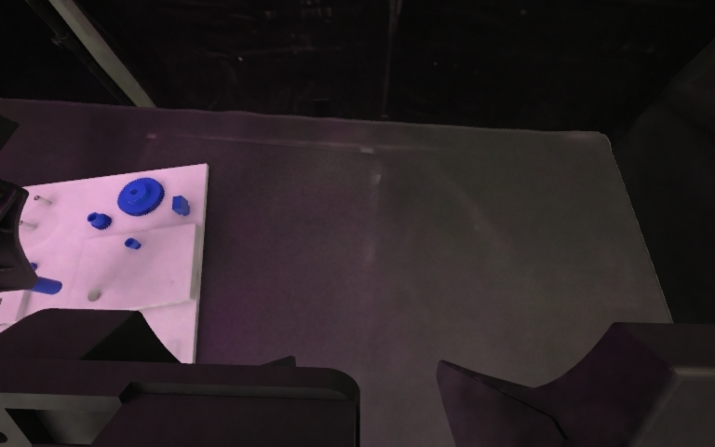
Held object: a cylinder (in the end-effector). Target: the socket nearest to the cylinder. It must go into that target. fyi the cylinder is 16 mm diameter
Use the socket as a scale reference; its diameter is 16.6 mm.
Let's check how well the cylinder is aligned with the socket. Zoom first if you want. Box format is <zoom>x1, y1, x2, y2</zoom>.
<zoom>10, 230, 120, 340</zoom>
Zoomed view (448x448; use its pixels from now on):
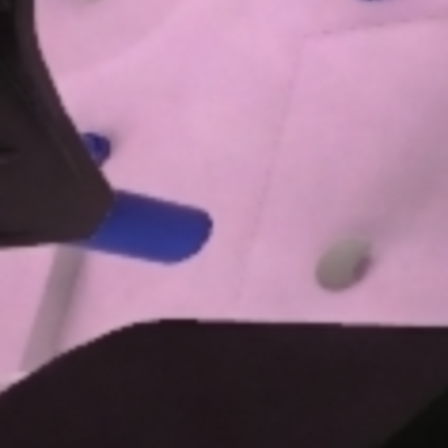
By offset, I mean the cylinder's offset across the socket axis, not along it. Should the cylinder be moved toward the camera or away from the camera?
toward the camera
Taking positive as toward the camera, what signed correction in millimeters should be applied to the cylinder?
+11.0 mm
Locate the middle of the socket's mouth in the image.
(344, 262)
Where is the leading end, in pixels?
(181, 235)
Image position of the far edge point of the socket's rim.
(319, 257)
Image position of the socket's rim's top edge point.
(359, 235)
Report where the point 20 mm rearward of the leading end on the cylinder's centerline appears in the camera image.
(111, 221)
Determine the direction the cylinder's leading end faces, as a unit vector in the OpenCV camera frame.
[-0.05, 0.40, 0.92]
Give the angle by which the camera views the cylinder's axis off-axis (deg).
44.0 degrees
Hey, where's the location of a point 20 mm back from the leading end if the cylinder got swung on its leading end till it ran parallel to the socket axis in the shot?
(107, 220)
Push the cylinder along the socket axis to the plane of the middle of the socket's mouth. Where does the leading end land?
(308, 261)
